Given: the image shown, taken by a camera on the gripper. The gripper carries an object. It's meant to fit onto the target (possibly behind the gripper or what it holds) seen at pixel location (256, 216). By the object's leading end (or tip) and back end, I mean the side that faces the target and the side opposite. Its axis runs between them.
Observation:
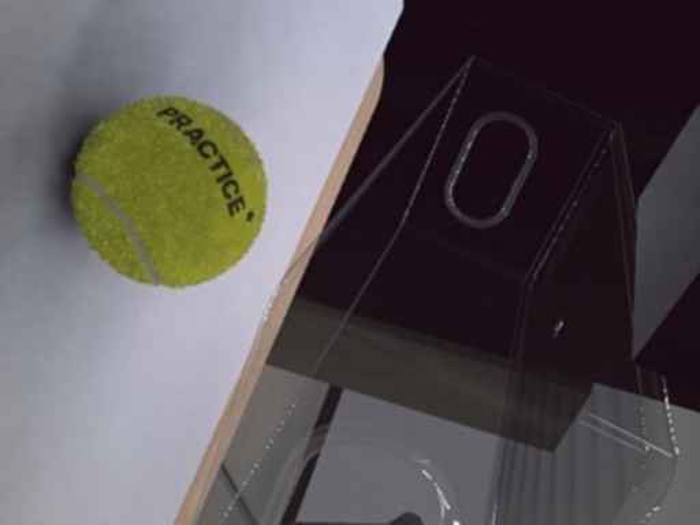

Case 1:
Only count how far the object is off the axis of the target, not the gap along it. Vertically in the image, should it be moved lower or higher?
Lower

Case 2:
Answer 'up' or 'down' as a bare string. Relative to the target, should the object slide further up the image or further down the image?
down

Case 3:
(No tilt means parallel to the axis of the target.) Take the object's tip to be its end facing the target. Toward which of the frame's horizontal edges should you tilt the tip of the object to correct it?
Toward the bottom edge

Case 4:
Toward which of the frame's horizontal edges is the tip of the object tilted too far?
Toward the top edge

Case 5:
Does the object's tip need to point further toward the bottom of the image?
Yes

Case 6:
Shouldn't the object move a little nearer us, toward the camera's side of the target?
Yes

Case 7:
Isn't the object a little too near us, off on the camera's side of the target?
No

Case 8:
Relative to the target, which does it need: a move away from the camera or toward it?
toward

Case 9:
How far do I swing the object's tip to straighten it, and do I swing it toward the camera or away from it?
6°, away from the camera

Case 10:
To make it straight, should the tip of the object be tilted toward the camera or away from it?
The tip should be tilted 6° away from the camera.
